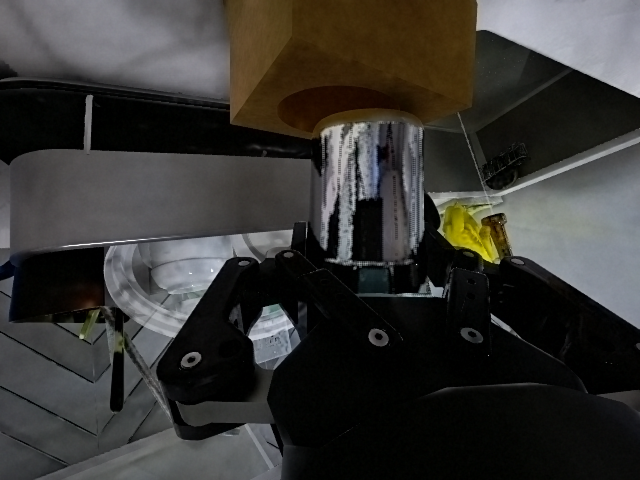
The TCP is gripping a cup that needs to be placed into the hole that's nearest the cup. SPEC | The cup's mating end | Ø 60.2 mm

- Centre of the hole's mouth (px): (337, 115)
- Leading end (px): (366, 123)
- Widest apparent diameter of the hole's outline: 123 px
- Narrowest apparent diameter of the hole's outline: 49 px
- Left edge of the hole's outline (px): (278, 116)
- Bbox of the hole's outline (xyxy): [277, 85, 399, 134]
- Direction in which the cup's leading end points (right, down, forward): [0.00, -0.99, -0.13]
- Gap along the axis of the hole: 4.8 mm
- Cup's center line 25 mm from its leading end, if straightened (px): (365, 171)
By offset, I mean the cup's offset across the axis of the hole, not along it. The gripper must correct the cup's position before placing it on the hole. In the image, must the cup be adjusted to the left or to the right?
To the left
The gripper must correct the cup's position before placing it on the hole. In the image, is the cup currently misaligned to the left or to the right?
To the right
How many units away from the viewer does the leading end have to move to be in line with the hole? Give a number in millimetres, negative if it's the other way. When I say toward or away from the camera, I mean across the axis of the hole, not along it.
0.6
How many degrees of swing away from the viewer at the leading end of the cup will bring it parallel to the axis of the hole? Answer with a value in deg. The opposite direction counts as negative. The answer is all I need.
4
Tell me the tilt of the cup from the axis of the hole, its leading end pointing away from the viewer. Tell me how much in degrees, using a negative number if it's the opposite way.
-4
